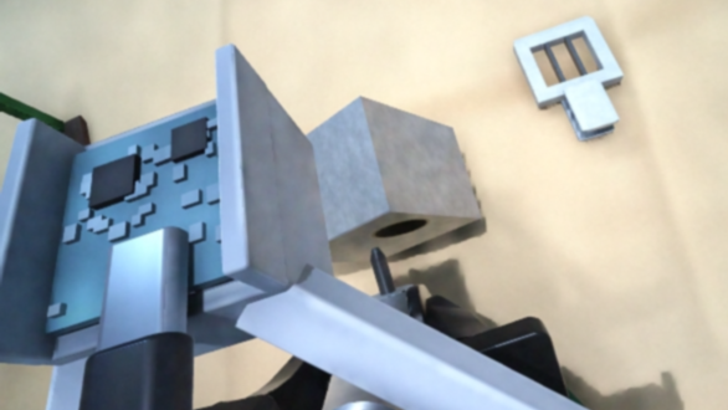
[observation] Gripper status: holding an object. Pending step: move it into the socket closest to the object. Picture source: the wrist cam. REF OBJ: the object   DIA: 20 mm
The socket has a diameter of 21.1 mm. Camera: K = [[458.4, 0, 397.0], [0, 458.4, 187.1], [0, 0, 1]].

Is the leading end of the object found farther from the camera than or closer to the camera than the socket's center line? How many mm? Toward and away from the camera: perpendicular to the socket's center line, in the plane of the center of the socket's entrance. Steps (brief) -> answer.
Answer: Leading end at (374, 247), socket at (401, 228)
Gap along the axis ≈ 5.8 mm
Pushed straight in, it lands at (371, 233)
Its miss has a component of 2.7 px closer to the camera
Scale that way ≈ 0.59 px/mm
Offset = 2.7 / 0.59 = 4.6 mm
Final answer: Closer, 4.6 mm
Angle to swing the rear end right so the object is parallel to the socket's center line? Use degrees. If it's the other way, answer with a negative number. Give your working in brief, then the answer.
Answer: Leading end at (374, 247)
20 mm back along its center line: (390, 299)
If it were straight, that would be at (387, 300)
The difference has a component of 2.9 px right
At about 2.72 px/mm, that's 2.9 / 2.72 = 1.1 mm
Its rear end leans asin(1.1 / 20) = 3° that way, so its leading end points left
Final answer: -3
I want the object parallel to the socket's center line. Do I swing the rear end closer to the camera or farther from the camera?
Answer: Closer
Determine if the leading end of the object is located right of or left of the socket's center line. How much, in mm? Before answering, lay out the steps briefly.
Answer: Leading end at (374, 247), socket at (401, 228)
Gap along the axis ≈ 5.8 mm
Pushed straight in, it lands at (371, 233)
Its miss has a component of 30.0 px left
Scale that way ≈ 2.59 px/mm
Offset = 30.0 / 2.59 = 11.6 mm
Final answer: Left, 11.6 mm
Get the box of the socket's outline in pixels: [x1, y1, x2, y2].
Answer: [374, 219, 427, 237]
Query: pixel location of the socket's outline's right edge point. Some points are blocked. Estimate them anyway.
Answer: (427, 222)
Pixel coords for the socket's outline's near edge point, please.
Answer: (400, 222)
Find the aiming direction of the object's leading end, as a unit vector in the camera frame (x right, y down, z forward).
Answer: [-0.30, -0.95, 0.10]
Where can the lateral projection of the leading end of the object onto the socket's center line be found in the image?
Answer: (404, 242)
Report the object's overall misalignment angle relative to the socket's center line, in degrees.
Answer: 13°
